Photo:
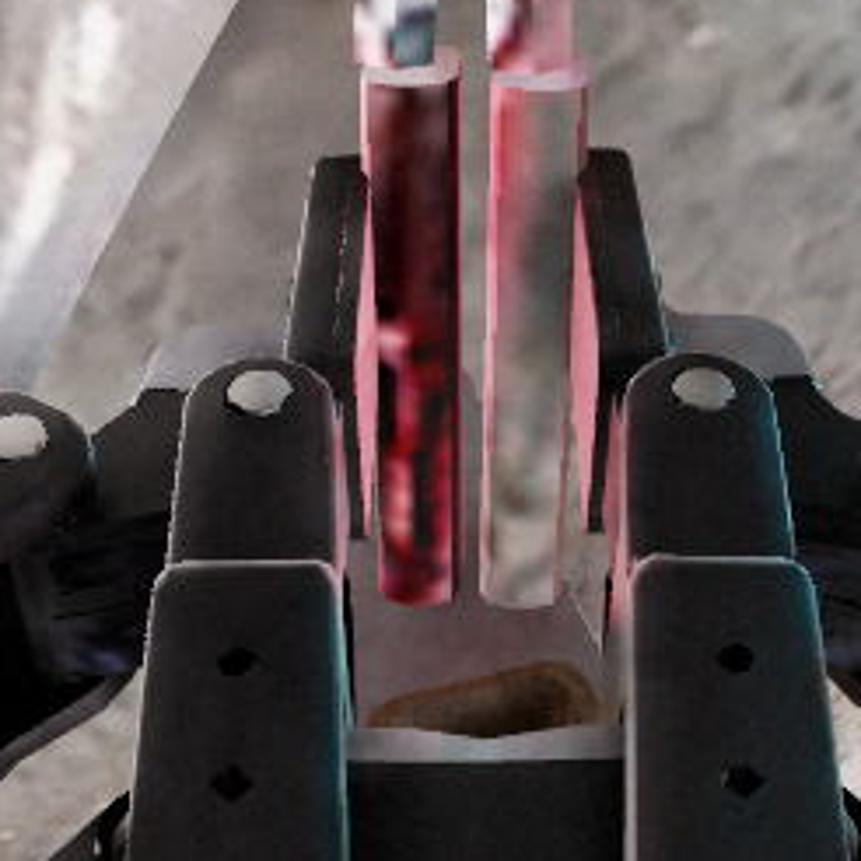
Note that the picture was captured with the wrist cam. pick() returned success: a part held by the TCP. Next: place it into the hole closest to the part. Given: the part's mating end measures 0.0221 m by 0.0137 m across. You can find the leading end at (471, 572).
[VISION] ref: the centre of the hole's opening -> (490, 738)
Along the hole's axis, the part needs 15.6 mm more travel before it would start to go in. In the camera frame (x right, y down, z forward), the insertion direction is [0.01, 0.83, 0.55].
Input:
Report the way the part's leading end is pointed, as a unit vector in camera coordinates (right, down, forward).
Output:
[0.00, 0.93, 0.37]
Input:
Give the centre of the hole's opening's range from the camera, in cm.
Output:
17.4 cm
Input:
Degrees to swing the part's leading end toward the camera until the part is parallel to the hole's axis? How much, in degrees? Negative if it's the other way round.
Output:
-12
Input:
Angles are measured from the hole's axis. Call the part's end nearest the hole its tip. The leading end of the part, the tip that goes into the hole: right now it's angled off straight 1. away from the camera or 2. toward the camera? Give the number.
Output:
2
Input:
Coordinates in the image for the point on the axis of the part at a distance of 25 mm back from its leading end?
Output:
(473, 397)
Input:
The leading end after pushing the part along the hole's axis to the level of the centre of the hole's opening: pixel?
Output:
(470, 648)
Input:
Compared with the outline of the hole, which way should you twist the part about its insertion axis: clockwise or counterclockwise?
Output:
Twist it counterclockwise.
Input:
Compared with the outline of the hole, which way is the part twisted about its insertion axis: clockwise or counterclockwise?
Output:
It's twisted clockwise.
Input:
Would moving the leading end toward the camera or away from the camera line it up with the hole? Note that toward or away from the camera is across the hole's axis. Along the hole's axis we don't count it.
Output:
Toward
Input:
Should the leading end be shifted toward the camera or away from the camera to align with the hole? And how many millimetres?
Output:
14.0 mm toward
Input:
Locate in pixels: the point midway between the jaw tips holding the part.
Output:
(473, 227)
